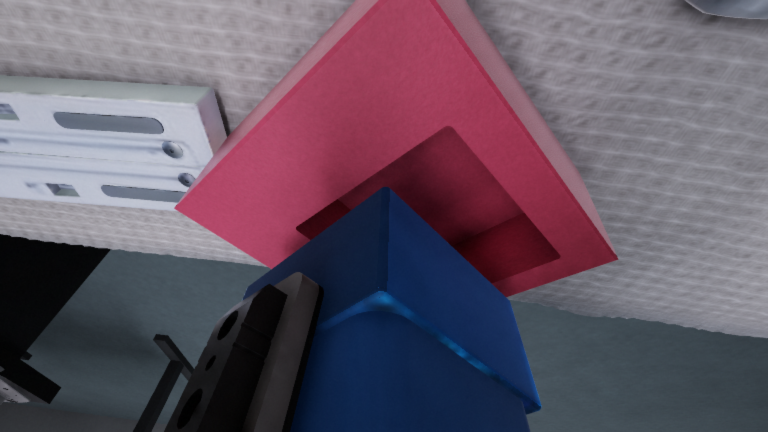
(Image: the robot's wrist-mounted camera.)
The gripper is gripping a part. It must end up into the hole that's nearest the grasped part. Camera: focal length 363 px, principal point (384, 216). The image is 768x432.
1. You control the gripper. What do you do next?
Tilt the part's tail end 4° to the left and 6° away from the viewer, pivoting on its leading end. Shift the part 14.8 mm to the right and 8.7 mm toward the viewer. Then guide it straight in.
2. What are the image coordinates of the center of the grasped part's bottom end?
(379, 295)
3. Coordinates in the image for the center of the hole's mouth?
(426, 242)
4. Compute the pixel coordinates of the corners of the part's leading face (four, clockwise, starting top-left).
(245, 288), (386, 184), (511, 302), (374, 365)
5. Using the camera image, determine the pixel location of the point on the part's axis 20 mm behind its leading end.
(376, 349)
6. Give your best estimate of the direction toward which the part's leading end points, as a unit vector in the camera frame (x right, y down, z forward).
[0.03, -0.63, 0.78]
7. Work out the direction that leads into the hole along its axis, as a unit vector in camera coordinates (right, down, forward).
[0.10, -0.70, 0.71]
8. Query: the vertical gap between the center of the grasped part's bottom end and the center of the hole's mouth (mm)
18.2
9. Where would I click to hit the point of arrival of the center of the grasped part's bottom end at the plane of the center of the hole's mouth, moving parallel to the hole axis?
(384, 254)
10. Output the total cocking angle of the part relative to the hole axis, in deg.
7
